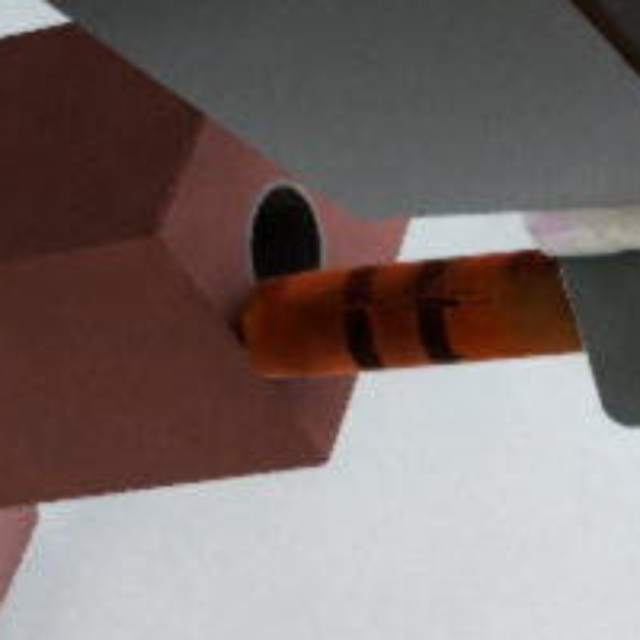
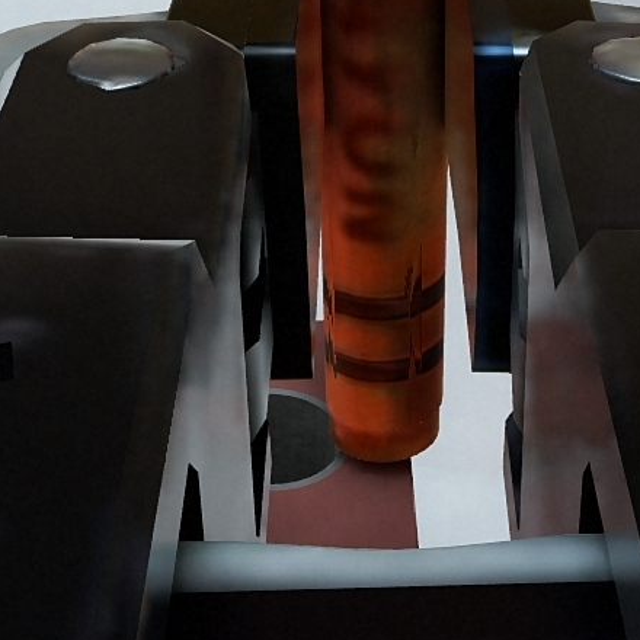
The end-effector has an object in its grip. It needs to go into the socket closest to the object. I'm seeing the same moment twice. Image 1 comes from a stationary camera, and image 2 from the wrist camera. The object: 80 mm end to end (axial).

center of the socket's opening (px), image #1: [286, 250]
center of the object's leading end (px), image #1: [261, 328]
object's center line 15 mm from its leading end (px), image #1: [425, 312]
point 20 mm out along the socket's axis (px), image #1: [486, 216]
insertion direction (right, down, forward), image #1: [-0.90, 0.09, 0.43]
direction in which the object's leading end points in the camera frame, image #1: [-0.95, 0.06, 0.30]
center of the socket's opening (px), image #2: [270, 437]
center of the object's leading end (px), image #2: [384, 435]
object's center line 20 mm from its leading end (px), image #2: [383, 250]
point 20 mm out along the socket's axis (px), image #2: [273, 274]
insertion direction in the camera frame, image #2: [-0.08, 0.73, 0.68]
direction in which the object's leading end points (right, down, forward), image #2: [-0.01, 0.81, 0.58]
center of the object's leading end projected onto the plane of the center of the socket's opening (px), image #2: [384, 442]
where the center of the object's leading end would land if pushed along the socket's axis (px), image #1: [251, 330]
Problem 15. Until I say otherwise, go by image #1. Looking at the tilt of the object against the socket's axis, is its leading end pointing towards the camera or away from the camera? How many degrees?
8° towards
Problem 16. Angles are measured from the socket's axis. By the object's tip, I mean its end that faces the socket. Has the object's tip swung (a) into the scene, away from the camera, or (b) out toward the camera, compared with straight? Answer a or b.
b
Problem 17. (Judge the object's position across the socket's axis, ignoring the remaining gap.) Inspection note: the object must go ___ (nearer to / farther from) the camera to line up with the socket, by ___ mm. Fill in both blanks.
Farther from, 7.8 mm
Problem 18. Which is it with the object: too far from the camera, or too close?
Too close to the camera, 7.8 mm.
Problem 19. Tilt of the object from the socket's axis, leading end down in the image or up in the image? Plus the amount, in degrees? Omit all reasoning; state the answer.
3° up
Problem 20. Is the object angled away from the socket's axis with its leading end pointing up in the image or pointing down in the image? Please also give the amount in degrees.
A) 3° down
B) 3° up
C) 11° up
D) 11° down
B
